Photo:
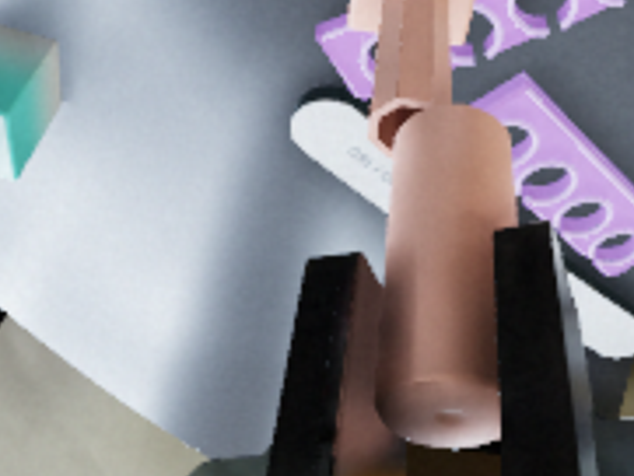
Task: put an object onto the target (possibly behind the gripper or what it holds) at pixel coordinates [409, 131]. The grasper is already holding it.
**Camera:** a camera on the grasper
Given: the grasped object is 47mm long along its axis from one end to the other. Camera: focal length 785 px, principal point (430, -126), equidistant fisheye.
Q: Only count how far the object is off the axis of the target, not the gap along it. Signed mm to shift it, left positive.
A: 7 mm

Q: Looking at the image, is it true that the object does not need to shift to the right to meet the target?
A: Yes
